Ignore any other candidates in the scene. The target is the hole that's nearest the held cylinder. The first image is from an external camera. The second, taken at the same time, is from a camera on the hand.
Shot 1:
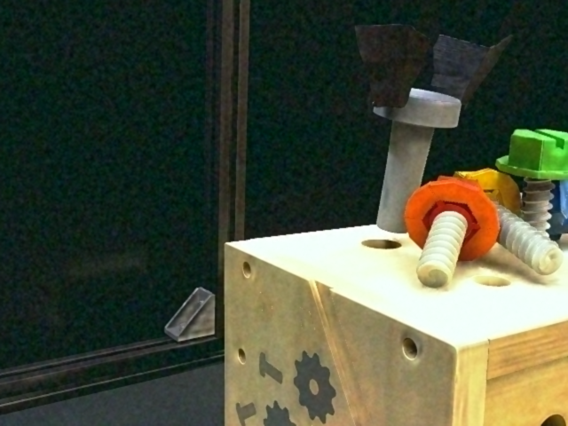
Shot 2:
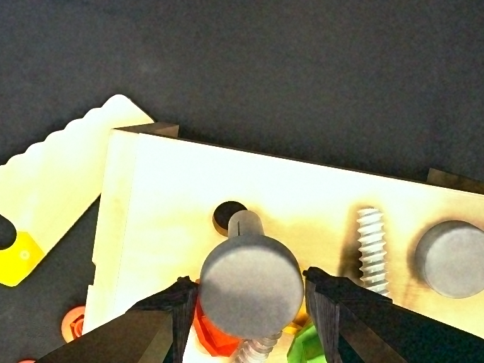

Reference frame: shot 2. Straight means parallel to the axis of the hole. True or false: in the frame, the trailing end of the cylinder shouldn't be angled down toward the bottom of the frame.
True
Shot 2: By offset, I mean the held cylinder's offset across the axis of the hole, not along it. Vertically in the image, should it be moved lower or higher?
Higher
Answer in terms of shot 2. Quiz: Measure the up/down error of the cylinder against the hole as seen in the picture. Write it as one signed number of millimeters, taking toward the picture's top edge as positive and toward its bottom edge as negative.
-1.1 mm
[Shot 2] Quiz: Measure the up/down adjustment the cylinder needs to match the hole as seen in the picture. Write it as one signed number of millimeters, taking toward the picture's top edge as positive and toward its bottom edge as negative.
+1.1 mm
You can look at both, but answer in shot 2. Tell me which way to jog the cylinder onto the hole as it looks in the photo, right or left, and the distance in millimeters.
Left, 5.7 millimeters
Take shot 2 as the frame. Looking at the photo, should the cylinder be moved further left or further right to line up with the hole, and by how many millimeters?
Further left, 5.7 mm
